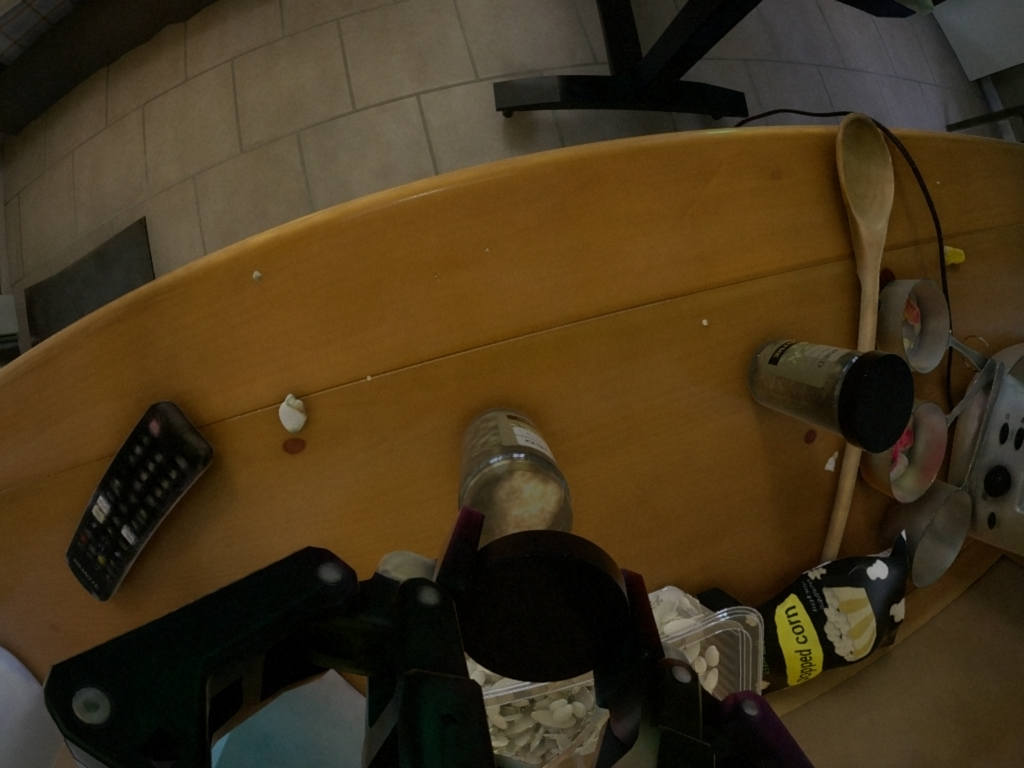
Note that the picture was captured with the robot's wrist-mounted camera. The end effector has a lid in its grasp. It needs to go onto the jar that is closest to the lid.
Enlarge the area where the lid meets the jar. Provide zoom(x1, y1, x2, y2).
zoom(390, 410, 720, 740)
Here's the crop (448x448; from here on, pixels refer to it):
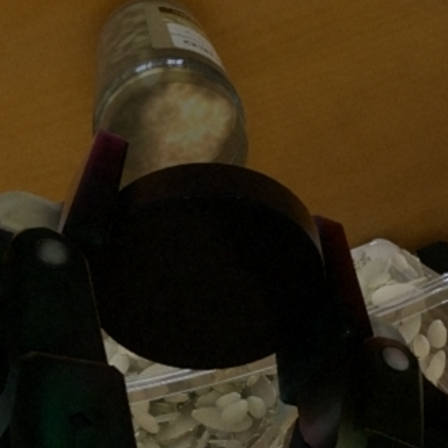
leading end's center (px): (204, 257)
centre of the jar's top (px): (174, 153)
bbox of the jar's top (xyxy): [99, 83, 248, 216]
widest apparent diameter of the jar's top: 151 px
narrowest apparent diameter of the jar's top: 131 px
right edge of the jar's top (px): (248, 135)
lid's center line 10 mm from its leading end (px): (203, 292)
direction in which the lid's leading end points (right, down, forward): [0.07, -0.22, 0.97]
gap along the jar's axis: 3.7 cm
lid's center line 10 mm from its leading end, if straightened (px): (212, 289)
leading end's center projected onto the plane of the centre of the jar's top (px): (182, 168)
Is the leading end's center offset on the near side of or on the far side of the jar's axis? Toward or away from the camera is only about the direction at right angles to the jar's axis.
far side
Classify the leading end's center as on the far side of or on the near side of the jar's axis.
far side
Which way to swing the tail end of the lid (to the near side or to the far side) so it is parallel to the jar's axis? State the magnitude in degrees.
0.9 deg to the near side
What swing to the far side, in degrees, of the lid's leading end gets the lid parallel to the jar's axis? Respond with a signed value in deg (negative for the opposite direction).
0.9
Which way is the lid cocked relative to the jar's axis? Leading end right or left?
right
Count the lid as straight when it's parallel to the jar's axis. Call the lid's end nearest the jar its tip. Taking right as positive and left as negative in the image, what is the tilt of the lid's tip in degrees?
9.4°
